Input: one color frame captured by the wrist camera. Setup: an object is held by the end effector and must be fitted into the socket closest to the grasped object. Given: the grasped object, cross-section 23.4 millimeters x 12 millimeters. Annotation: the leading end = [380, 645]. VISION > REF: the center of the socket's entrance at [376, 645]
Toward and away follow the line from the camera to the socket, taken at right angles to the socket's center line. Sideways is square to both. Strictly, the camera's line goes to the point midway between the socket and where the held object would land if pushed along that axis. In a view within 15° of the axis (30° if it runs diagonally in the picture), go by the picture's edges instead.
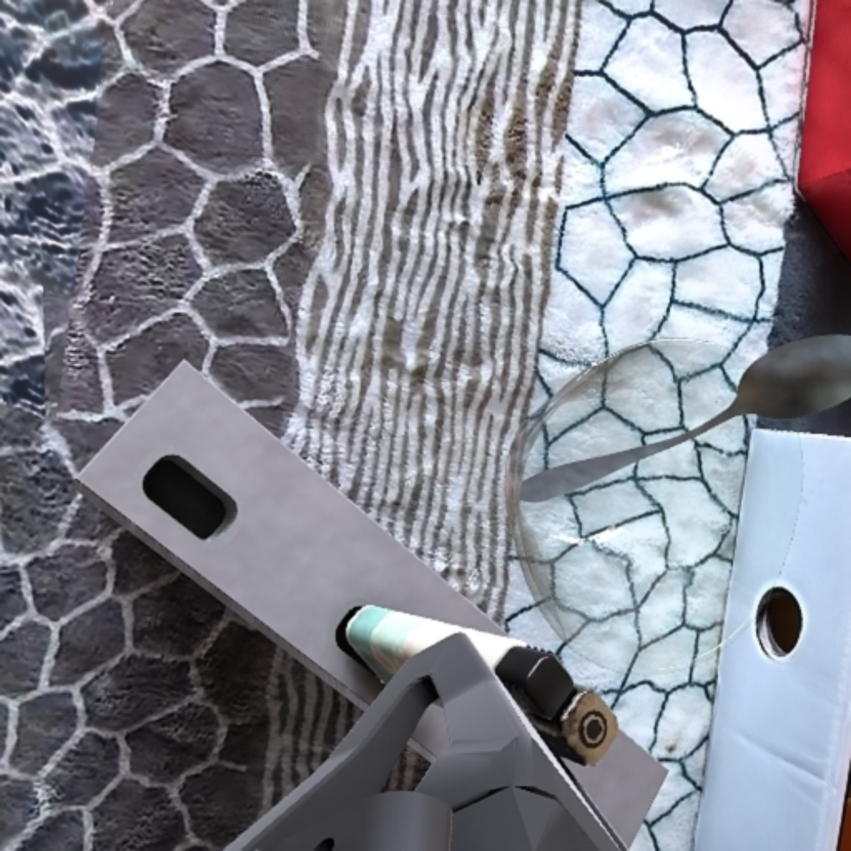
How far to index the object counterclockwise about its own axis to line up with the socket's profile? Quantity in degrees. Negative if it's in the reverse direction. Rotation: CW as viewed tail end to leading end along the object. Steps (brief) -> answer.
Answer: Across its leading end, its midline runs from [365, 662] to [395, 629]
Matched to the socket, that would run from [367, 665] to [393, 626]
So it's rolled about 9° clockwise
Final answer: 9
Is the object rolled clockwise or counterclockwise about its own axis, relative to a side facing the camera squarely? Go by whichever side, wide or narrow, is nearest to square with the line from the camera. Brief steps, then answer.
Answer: Across its leading end, its midline runs from [365, 662] to [395, 629]
Square to the camera, that would run from [373, 668] to [387, 623]
So it's rolled about 27° clockwise
Final answer: clockwise
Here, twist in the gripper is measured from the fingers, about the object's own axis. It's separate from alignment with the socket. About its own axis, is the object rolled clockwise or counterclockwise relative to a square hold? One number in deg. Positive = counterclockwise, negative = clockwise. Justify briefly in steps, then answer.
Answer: Across its leading end, its midline runs from [365, 662] to [395, 629]
Square in the fingers, that would run from [364, 662] to [395, 629]
So it's rolled about 2° counterclockwise
Final answer: 2
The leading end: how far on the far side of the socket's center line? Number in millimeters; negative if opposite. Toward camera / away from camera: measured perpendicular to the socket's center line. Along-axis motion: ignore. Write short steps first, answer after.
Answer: Leading end at [380, 645], socket at [376, 645]
Gap along the axis ≈ 1.8 mm
Pushed straight in, it lands at [378, 644]
Its miss has a component of 1.3 px farther from the camera
Scale that way ≈ 3.46 px/mm
Offset = 1.3 / 3.46 = 0.4 mm
Final answer: 0.4
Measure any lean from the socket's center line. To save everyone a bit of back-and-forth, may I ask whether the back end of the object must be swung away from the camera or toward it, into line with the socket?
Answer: Toward
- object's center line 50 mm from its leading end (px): [484, 679]
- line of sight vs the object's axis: 28°
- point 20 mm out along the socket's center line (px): [405, 656]
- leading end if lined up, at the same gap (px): [379, 646]
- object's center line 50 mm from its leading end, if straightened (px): [466, 675]
